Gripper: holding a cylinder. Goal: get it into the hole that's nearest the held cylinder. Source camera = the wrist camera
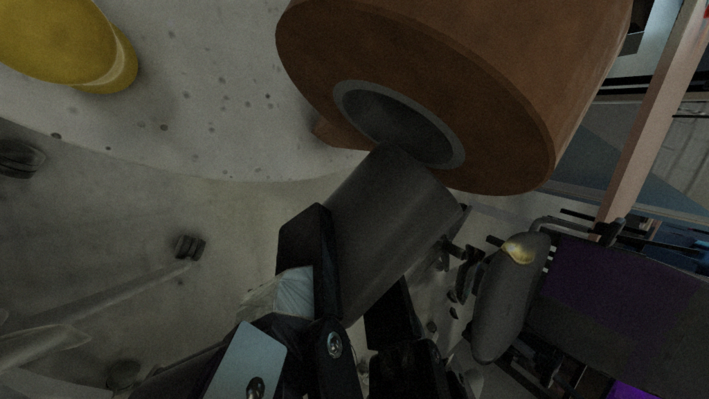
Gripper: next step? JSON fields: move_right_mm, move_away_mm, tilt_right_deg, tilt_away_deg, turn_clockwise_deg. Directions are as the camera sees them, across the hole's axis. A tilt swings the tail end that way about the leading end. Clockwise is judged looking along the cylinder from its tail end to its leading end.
{"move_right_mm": -17.0, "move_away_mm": -11.2, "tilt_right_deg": 14, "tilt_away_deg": -4, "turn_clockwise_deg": 0}
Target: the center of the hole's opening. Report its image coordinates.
(394, 132)
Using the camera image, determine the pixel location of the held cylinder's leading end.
(419, 177)
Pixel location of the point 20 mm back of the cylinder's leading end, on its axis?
(385, 213)
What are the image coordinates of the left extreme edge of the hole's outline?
(342, 104)
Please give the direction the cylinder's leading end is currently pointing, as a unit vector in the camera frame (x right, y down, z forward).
[0.69, -0.72, -0.08]
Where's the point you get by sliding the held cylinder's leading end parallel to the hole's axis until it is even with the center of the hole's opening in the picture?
(429, 161)
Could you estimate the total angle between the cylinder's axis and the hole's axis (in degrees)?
15°
